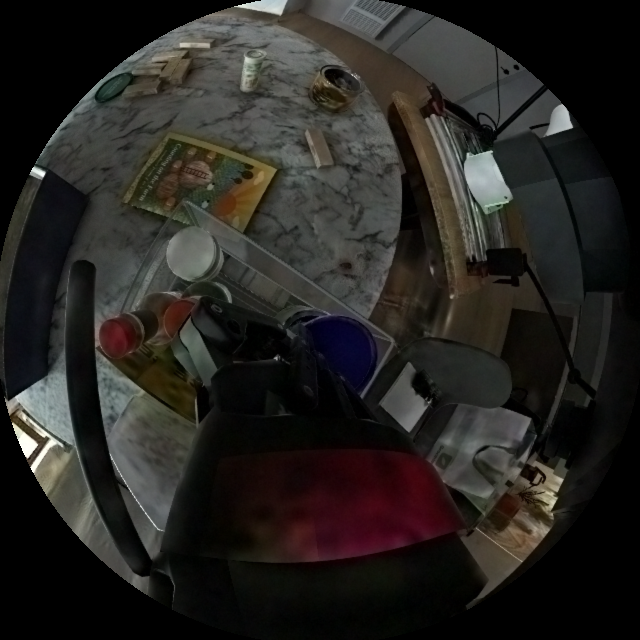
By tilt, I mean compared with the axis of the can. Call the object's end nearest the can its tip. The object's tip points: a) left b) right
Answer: b
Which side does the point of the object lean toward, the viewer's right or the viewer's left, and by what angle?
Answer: The viewer's right, 7.3°
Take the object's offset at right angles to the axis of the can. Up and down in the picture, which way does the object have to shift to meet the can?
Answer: Down
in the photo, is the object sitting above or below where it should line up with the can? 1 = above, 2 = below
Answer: 1
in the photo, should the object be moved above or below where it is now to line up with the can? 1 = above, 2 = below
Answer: 2
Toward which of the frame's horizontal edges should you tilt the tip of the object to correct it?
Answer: Toward the bottom edge
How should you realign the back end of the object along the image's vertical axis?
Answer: Tilt it up
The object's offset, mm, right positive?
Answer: -7.7 mm
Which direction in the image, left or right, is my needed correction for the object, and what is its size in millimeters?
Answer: Right, 7.7 mm
